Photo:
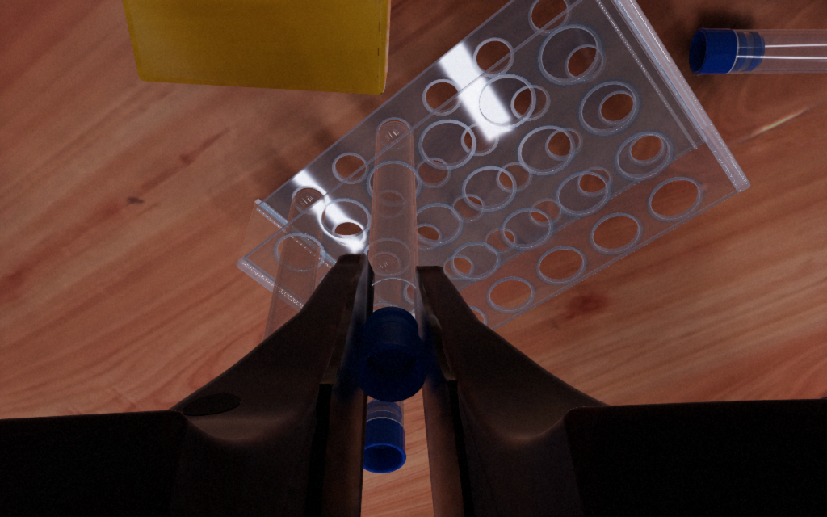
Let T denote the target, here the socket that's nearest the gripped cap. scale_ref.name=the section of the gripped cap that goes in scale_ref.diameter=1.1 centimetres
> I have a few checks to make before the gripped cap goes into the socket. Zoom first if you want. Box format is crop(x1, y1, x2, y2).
crop(270, 210, 520, 460)
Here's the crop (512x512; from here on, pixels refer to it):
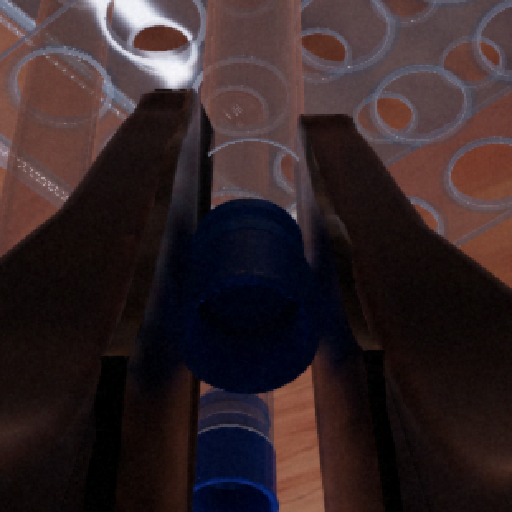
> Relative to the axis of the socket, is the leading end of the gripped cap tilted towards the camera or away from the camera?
away
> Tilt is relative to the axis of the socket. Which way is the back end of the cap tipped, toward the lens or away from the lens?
Toward the lens
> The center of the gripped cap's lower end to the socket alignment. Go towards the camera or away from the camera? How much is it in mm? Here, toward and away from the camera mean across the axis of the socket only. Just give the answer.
away, 3.1 mm
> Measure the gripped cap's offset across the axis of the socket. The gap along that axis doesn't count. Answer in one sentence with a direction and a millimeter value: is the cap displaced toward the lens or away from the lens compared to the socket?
It is displaced 3.1 mm toward the lens.
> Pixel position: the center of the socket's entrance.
x=251, y=180
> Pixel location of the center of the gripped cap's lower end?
x=248, y=238
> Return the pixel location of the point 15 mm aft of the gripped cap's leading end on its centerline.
x=248, y=325
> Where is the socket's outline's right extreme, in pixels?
x=304, y=181
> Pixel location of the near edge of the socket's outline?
x=252, y=141
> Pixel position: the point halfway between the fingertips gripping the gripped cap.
x=245, y=94
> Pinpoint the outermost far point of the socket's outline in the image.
x=250, y=217
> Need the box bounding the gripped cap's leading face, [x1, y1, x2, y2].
[193, 190, 302, 284]
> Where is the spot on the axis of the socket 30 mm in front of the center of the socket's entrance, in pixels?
x=246, y=408
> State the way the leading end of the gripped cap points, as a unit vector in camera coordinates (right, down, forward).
[-0.03, -0.43, 0.90]
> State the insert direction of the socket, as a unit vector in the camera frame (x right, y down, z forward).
[-0.01, -0.65, 0.76]
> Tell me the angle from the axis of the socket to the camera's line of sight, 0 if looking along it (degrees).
44°
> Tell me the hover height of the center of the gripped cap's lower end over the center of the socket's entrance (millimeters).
11.6 mm
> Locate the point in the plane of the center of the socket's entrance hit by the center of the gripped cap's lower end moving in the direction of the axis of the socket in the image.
x=250, y=159
